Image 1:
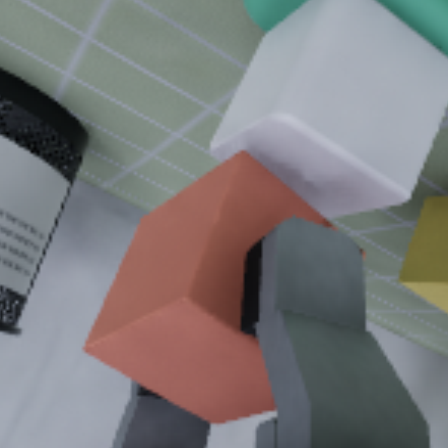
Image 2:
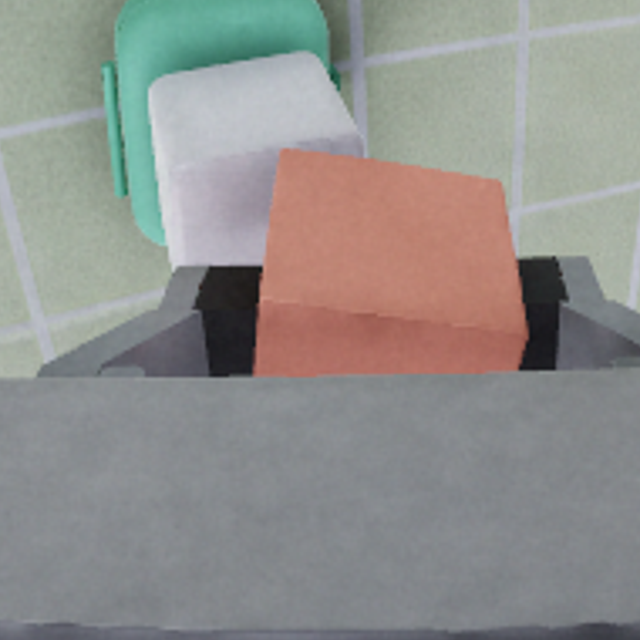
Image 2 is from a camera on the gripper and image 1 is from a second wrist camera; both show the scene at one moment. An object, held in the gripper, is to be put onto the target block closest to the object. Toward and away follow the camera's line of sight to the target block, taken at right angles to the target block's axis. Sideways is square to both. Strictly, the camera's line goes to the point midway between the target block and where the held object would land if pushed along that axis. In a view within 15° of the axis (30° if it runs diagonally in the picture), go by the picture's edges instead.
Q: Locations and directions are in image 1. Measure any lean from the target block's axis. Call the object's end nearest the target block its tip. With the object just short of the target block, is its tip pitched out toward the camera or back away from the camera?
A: Back away from the camera

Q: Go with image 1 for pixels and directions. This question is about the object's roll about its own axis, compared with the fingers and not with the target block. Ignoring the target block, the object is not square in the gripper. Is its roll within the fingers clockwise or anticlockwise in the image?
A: Clockwise

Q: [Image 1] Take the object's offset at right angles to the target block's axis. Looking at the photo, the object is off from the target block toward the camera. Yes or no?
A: No

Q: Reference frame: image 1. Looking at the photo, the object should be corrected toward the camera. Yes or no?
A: Yes

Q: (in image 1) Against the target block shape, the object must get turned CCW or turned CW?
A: CCW

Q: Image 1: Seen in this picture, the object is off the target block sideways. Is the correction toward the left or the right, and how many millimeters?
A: Toward the right, 6.0 mm

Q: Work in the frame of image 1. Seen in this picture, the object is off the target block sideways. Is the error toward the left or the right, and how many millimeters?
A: Toward the left, 6.0 mm

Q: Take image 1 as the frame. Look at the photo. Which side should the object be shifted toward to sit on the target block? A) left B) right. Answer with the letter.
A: B

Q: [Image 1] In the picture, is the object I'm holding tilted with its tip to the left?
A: Yes
